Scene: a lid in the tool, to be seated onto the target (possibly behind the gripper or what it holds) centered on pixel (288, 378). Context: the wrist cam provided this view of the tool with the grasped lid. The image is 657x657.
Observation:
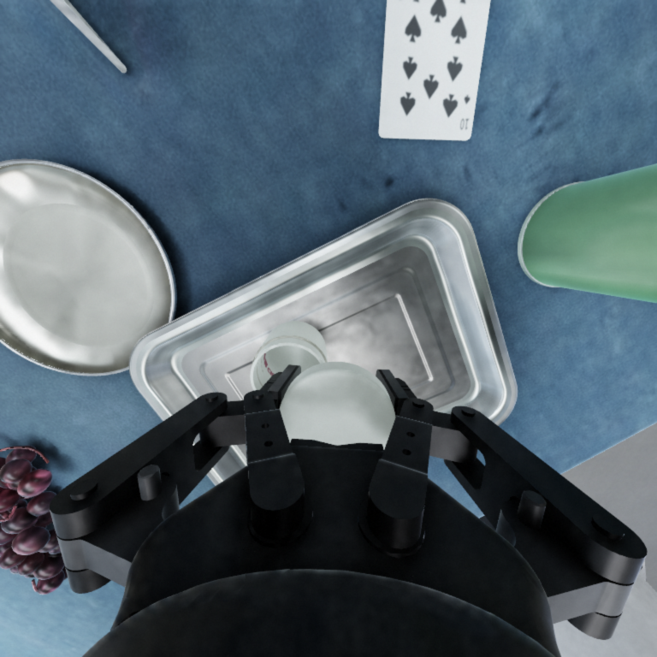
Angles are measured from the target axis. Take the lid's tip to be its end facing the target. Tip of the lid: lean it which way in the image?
Left
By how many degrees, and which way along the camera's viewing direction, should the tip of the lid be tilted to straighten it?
4° toward the camera
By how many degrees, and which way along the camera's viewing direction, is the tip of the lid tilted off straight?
4° away from the camera
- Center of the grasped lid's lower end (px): [336, 412]
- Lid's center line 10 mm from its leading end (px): [336, 425]
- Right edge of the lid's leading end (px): [391, 418]
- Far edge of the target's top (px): [287, 411]
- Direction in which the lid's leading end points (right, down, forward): [0.05, -0.23, 0.97]
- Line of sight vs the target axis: 29°
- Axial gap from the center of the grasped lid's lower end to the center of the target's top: 29.8 mm
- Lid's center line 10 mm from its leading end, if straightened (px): [338, 426]
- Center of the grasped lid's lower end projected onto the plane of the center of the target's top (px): [333, 382]
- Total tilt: 6°
